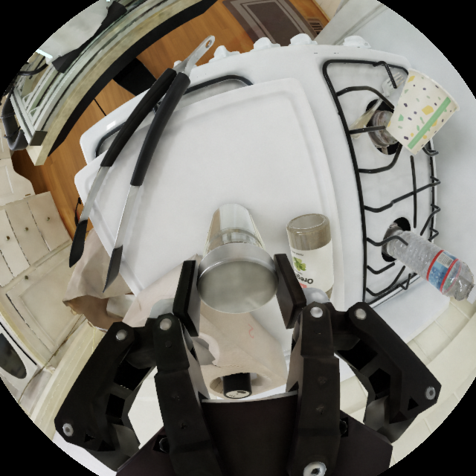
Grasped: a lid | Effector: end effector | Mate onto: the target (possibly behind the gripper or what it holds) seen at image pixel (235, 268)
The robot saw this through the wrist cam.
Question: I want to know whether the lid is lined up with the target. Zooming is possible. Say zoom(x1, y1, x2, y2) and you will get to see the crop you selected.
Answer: zoom(190, 210, 310, 330)
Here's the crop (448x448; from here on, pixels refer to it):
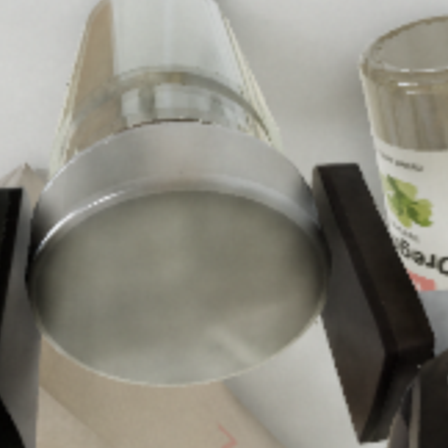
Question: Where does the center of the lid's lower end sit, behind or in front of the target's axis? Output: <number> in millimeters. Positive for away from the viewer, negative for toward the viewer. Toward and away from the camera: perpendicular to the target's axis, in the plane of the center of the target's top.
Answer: 0.1
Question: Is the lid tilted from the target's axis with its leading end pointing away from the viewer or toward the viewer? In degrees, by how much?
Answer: toward, 10.6°
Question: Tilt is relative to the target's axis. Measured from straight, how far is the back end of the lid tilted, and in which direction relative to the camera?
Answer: 10.6°, away from the camera
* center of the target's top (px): [171, 217]
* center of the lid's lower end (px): [174, 239]
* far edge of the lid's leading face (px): [183, 329]
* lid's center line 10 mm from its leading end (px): [179, 286]
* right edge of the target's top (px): [289, 205]
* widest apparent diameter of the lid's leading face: 286 px
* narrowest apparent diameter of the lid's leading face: 208 px
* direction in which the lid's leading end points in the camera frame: [-0.07, -0.54, 0.84]
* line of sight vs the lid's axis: 43.6°
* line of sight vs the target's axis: 31.1°
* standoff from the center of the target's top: 6.5 mm
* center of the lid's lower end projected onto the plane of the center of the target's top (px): [172, 218]
